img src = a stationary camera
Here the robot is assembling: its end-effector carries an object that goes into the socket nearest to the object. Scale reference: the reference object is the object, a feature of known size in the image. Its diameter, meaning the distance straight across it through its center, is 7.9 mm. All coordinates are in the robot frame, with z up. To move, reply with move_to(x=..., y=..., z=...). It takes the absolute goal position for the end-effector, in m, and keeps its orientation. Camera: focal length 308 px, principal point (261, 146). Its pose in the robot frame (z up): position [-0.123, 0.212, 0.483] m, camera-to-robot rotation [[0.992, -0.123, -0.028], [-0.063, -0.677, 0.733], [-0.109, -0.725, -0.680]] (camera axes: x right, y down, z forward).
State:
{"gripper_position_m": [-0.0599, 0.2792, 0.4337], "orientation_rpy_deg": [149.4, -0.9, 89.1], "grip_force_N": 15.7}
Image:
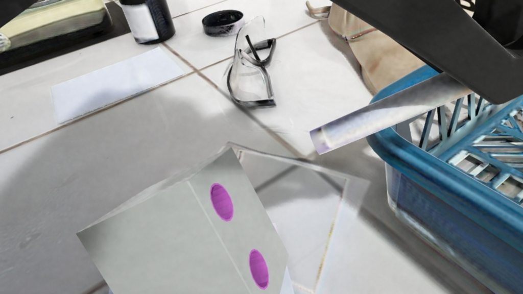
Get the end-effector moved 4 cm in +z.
move_to(x=-0.0599, y=0.2792, z=0.4737)

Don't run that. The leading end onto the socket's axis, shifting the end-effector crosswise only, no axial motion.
move_to(x=-0.0583, y=0.2756, z=0.4302)
